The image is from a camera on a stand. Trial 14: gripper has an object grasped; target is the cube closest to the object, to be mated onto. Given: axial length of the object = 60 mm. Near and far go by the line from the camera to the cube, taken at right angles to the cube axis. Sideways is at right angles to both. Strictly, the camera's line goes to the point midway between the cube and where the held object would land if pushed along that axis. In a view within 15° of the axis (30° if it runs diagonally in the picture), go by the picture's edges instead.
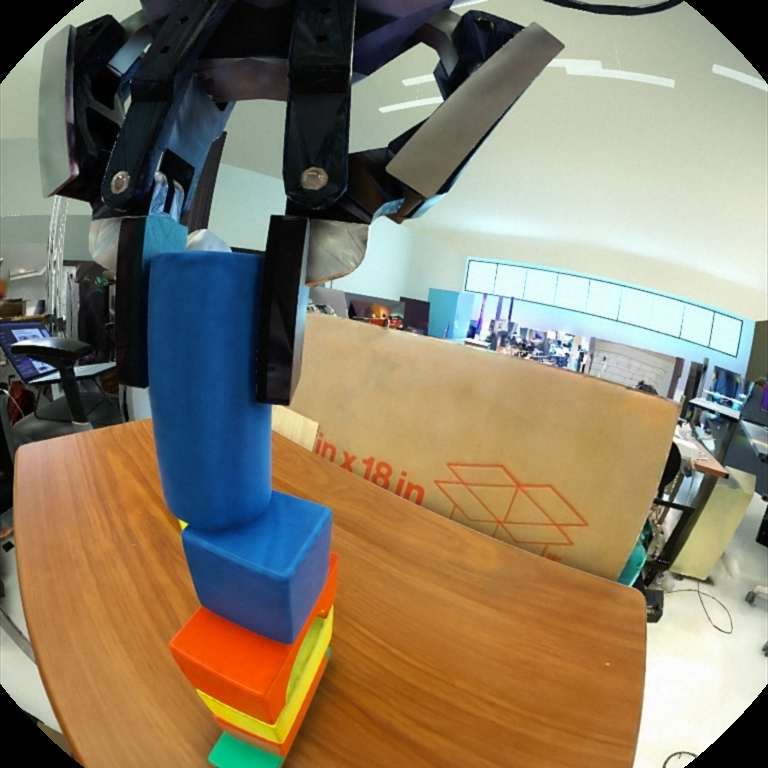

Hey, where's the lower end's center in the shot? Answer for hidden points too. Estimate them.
(217, 493)

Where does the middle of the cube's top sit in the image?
(258, 519)

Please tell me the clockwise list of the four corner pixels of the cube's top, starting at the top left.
(176, 530), (241, 476), (334, 505), (287, 580)

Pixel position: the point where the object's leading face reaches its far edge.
(218, 464)

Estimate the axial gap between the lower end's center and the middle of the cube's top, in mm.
0.7 mm

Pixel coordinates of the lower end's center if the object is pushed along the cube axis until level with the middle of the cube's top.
(218, 495)

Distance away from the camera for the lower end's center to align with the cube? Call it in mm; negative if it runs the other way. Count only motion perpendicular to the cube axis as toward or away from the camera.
-11.1

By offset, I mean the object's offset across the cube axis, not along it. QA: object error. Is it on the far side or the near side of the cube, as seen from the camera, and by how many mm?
Far side, 11.1 mm

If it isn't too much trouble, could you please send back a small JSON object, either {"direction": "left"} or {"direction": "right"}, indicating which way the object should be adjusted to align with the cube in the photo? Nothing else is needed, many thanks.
{"direction": "right"}

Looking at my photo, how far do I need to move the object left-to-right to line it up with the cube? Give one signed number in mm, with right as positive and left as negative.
+10.2 mm

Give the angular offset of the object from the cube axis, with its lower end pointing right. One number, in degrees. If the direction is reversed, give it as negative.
0
